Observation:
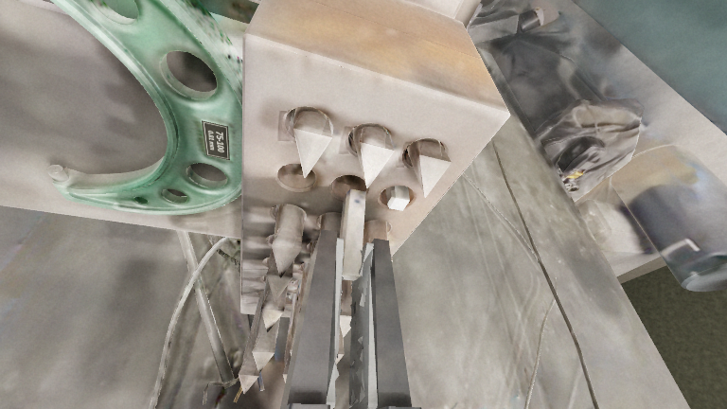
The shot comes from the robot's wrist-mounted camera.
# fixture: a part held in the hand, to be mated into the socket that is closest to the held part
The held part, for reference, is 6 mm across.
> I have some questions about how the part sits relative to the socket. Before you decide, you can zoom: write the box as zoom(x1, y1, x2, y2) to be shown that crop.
zoom(260, 130, 430, 300)
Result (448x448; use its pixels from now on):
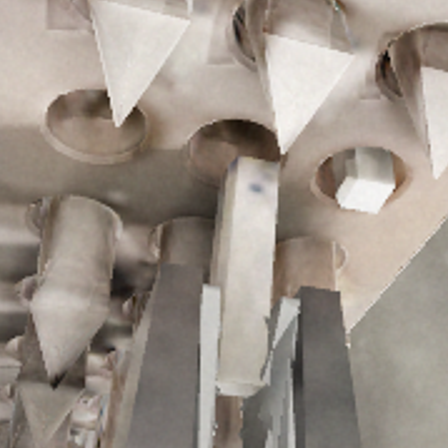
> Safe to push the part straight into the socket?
Not yet. Swing the part's back end 4° right and 10° to the near side, pivoting on its leading end. Then slide it straight in.
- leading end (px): [248, 170]
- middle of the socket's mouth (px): [234, 155]
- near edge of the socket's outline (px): [234, 121]
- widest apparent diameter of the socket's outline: 98 px
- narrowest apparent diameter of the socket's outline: 63 px
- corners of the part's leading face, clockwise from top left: [231, 153], [279, 163], [265, 185], [219, 176]
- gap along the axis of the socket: 2.3 mm
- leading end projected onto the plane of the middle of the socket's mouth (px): [248, 155]
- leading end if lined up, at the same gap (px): [234, 169]
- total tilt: 11°
